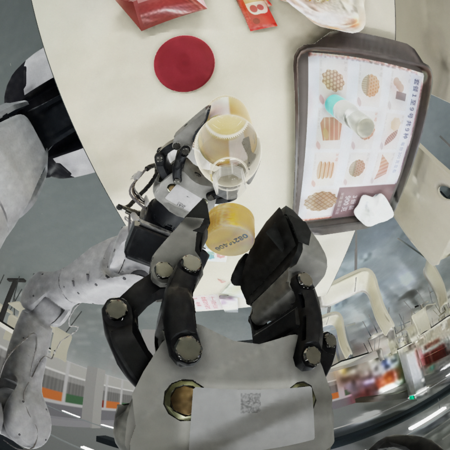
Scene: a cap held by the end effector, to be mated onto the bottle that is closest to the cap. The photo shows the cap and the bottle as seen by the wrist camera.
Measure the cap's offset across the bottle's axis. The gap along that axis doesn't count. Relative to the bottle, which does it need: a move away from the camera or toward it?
toward

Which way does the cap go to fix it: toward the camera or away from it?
Toward the camera, 2.7 mm.

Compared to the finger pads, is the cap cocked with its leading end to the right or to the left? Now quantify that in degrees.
Right, 1°

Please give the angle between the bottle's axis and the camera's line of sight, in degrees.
36°

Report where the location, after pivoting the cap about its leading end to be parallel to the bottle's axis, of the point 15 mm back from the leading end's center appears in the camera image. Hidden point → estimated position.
(231, 239)

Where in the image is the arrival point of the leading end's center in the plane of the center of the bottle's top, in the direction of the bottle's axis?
(228, 190)

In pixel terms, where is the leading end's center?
(230, 220)

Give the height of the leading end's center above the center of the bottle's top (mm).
30.5 mm

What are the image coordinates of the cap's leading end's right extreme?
(254, 220)

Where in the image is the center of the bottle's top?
(229, 187)

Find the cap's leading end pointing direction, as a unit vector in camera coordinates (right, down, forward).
[0.05, -0.72, 0.69]

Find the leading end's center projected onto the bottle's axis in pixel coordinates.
(231, 217)

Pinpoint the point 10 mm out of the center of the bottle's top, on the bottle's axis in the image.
(230, 195)

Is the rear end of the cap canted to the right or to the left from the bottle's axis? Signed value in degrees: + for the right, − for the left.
-4
